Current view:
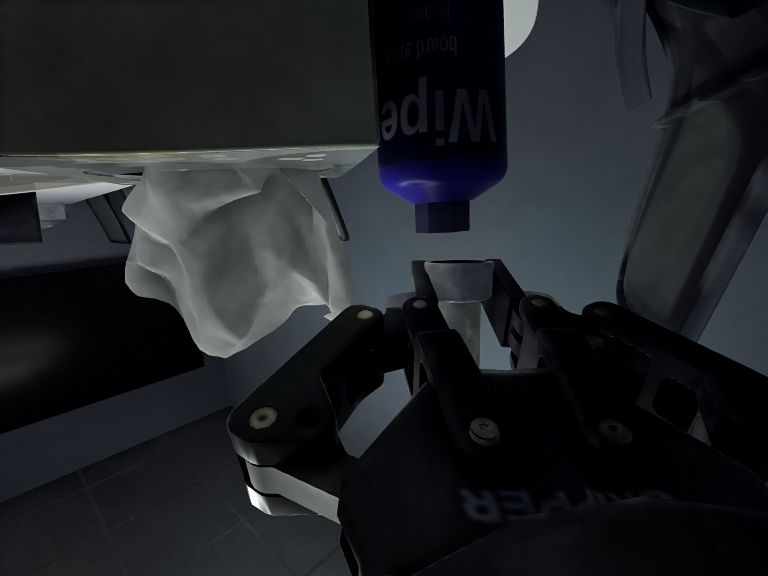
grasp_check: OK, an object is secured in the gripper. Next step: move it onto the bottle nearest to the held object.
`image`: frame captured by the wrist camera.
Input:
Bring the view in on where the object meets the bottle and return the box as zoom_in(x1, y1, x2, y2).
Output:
zoom_in(390, 190, 540, 340)
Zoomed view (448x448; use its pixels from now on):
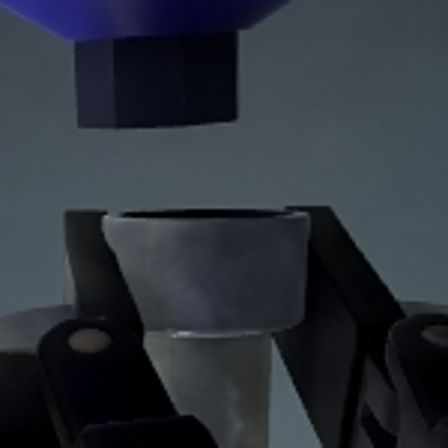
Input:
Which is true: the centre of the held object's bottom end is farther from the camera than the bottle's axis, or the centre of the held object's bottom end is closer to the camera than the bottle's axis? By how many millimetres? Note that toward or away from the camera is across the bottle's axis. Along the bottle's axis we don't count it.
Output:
Can't tell exactly from this view: probably between 6.0 mm closer and 18.0 mm farther. A closer look or another angle would help.
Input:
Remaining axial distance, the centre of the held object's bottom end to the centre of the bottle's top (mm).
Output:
13.1 mm
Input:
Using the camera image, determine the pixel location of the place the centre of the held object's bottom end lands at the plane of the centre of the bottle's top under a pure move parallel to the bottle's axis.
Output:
(202, 120)
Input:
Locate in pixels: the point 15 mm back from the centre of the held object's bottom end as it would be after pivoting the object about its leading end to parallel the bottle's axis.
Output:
(206, 317)
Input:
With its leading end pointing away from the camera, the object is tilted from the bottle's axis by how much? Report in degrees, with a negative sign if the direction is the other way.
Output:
5
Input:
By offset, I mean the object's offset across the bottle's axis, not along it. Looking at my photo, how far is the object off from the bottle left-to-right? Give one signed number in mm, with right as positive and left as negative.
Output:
+5.9 mm
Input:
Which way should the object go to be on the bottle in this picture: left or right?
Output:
left
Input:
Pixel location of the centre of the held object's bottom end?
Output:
(204, 213)
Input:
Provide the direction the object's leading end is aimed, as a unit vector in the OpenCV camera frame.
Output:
[-0.02, -0.99, -0.12]
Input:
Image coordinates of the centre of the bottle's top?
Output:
(159, 122)
